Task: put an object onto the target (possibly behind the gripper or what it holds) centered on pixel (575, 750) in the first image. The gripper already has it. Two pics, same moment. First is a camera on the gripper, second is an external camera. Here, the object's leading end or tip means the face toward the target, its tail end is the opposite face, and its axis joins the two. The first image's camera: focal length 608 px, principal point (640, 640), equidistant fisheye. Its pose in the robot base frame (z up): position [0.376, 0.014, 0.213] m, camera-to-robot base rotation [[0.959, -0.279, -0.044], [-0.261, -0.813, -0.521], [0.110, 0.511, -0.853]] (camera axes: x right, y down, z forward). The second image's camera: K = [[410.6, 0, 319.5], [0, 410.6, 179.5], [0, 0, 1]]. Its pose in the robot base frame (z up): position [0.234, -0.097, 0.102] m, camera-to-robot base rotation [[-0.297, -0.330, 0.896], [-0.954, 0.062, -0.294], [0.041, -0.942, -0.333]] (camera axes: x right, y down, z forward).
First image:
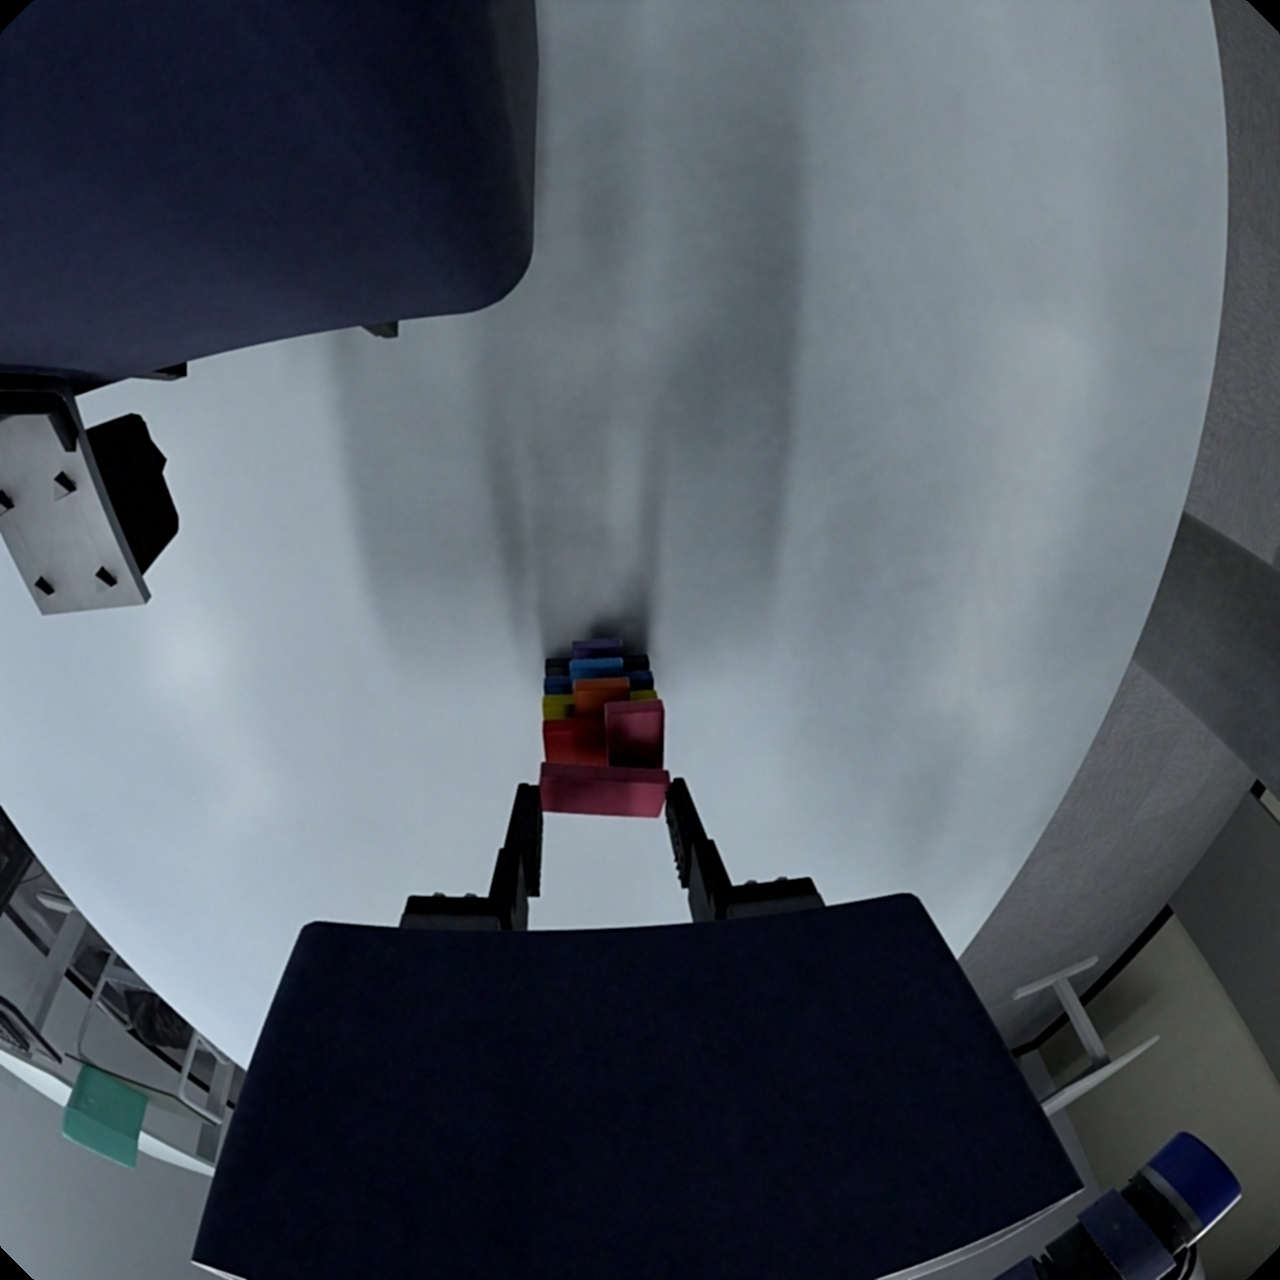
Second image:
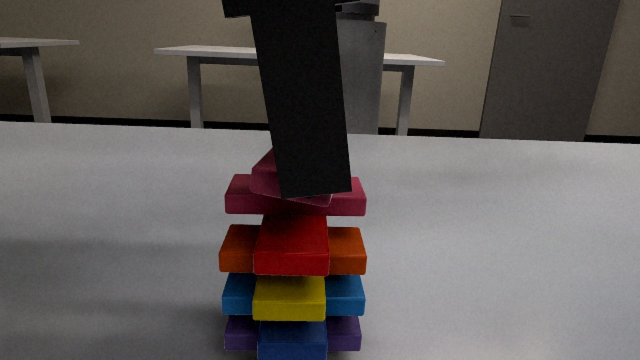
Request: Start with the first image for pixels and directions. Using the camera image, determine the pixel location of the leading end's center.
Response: (601, 783)
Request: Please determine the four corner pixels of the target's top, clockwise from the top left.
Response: (541, 730), (607, 727), (608, 769), (545, 772)
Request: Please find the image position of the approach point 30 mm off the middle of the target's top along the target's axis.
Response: (578, 811)
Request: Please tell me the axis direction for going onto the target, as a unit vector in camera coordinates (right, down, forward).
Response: [-0.11, -0.51, 0.85]
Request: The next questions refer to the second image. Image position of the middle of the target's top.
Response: (293, 233)
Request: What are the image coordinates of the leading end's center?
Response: (304, 173)
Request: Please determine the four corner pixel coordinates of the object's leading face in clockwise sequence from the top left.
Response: (287, 147), (344, 158), (328, 209), (248, 193)
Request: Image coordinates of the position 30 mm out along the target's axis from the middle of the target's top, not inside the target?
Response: (295, 127)
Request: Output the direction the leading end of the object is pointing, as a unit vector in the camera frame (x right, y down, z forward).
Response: [-0.15, 0.93, 0.34]
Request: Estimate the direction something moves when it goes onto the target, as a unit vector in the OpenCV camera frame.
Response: [-0.04, 0.94, 0.33]
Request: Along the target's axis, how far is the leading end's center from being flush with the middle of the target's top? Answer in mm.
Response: 15 mm
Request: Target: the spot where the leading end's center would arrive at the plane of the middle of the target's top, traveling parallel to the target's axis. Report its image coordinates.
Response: (302, 221)
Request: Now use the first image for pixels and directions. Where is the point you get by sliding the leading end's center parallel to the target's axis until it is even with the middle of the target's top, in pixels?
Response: (599, 754)
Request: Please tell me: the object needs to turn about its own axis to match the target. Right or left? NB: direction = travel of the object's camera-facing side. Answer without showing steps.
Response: left
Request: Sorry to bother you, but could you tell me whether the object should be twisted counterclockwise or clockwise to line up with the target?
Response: Counterclockwise
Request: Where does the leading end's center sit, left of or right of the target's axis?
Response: right
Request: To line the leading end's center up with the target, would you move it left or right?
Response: left
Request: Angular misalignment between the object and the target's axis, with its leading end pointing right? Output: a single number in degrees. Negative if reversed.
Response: 1.1
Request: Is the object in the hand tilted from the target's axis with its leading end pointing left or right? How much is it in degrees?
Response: right, 1.1°
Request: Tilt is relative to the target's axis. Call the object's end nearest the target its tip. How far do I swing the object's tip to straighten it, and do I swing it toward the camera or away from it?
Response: 6.3°, away from the camera
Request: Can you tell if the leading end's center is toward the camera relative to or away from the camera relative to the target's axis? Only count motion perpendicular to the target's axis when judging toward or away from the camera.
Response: away
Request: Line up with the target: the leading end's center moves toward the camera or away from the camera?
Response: toward
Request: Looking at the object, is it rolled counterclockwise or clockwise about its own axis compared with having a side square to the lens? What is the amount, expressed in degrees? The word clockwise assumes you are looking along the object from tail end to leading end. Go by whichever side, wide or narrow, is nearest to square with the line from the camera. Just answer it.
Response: clockwise, 10.6°
